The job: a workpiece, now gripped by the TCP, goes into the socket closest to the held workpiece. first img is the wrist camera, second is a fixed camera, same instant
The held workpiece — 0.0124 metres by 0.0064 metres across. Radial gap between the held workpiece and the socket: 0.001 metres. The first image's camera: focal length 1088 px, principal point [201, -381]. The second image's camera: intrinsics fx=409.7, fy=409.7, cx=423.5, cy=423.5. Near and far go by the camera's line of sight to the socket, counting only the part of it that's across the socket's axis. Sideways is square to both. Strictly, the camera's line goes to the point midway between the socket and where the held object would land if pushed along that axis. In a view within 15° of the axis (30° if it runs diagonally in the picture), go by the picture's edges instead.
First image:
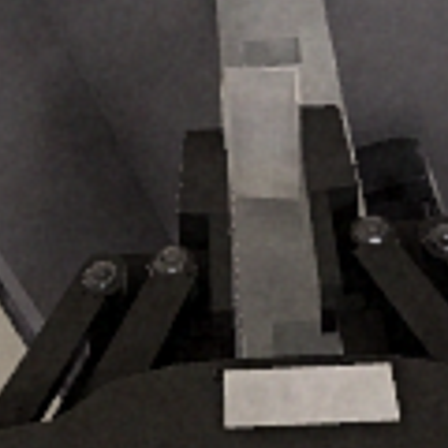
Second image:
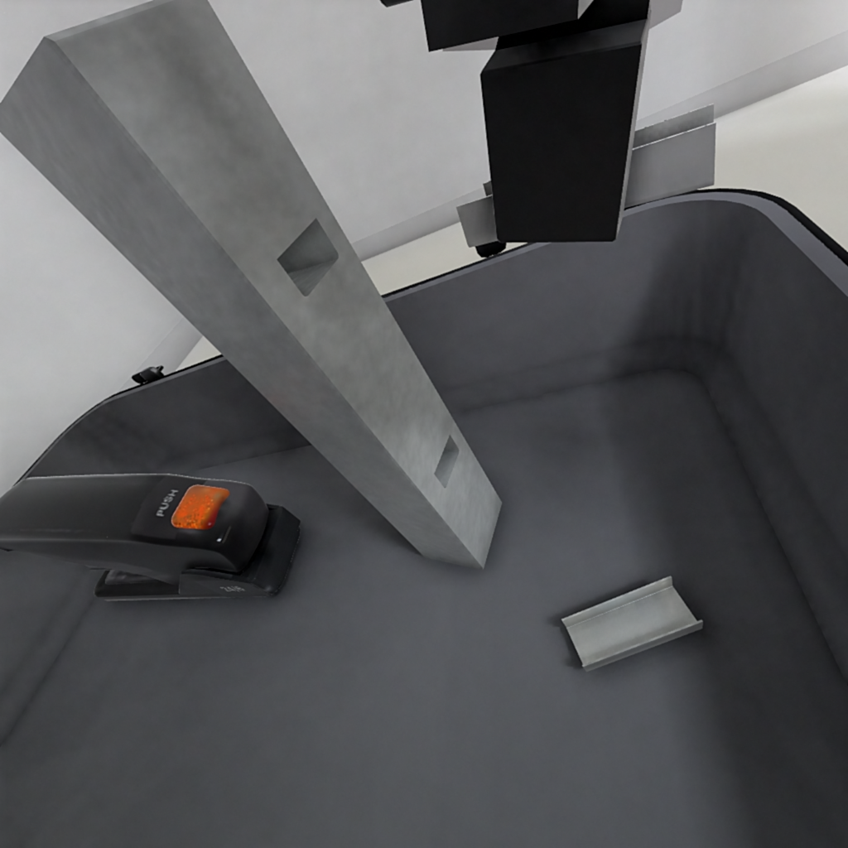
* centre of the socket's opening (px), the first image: [310, 342]
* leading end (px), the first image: [267, 212]
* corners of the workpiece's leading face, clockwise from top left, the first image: [234, 193], [303, 197], [302, 231], [230, 226]
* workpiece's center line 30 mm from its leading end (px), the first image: [260, 89]
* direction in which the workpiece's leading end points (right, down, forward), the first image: [0.06, 0.90, 0.43]
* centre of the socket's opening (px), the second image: [310, 257]
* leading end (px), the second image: [476, 215]
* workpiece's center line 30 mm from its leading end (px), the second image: [696, 148]
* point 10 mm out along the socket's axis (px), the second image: [349, 245]
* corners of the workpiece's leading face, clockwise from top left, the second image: [456, 207], [483, 182], [493, 222], [468, 249]
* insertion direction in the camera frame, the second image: [-0.84, 0.00, 0.54]
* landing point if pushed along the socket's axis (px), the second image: [335, 257]
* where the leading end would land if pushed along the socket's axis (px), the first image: [276, 325]
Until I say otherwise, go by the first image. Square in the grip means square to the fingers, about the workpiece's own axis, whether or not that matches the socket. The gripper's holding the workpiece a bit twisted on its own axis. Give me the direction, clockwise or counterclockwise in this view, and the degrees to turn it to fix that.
Counterclockwise, 8°
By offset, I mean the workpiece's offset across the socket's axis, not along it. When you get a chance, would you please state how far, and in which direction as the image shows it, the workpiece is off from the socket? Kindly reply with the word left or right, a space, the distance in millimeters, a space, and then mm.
left 6 mm
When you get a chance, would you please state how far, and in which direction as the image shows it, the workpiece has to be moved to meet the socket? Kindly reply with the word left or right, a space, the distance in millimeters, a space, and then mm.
right 6 mm
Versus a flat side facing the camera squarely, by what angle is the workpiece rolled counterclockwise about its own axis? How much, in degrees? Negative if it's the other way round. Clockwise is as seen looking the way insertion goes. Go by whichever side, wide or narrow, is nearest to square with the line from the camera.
-7
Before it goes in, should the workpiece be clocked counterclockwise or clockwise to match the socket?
counterclockwise
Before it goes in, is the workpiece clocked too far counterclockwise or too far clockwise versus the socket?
clockwise
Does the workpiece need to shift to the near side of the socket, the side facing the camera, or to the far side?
near
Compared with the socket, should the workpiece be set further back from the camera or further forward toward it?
Further forward
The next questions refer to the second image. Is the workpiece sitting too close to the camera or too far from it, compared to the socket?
Too far
